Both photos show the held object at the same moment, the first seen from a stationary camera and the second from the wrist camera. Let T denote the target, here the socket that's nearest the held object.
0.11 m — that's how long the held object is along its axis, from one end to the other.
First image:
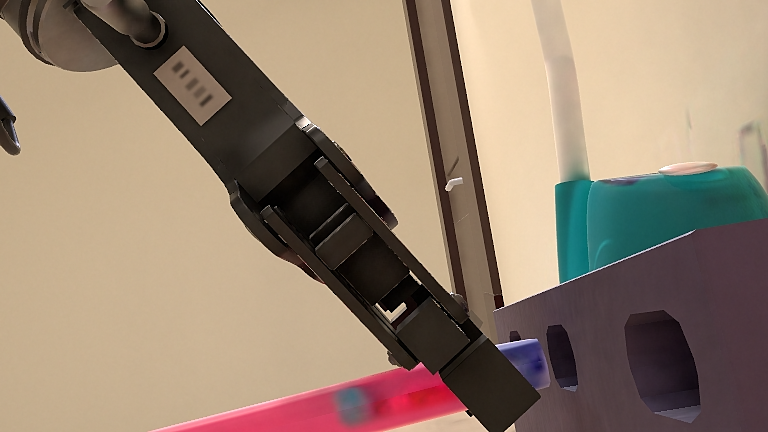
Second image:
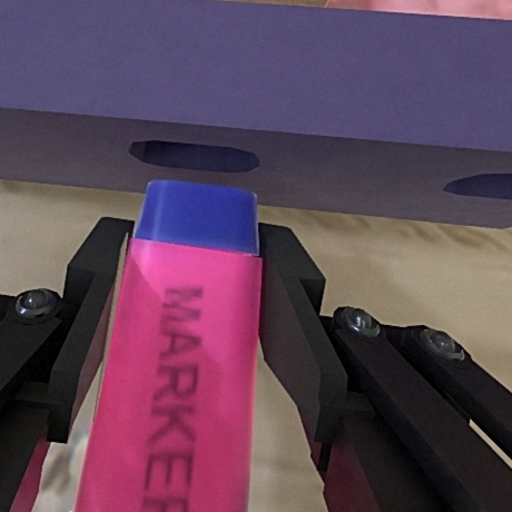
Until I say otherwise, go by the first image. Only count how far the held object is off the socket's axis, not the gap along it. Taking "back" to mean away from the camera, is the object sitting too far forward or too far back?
too far forward
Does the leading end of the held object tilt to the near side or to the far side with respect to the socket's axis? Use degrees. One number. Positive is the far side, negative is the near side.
-1
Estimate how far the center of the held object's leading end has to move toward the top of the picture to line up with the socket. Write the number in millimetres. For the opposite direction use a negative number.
0
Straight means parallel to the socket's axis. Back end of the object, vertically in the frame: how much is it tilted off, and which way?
3°, down
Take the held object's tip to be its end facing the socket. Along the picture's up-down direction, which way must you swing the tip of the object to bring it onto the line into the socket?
Downward
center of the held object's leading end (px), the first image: (538, 361)
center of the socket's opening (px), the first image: (561, 357)
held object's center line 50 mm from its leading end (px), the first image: (355, 402)
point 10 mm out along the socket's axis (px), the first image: (524, 363)
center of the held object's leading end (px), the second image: (202, 189)
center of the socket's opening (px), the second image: (193, 158)
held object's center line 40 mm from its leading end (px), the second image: (173, 447)
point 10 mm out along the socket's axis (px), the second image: (188, 204)
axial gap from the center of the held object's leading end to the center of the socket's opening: 7 mm
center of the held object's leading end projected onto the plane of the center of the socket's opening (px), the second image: (205, 159)
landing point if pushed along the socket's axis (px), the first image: (563, 357)
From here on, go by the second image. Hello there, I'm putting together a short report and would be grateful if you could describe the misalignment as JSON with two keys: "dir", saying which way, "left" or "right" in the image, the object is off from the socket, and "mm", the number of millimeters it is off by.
{"dir": "right", "mm": 3}
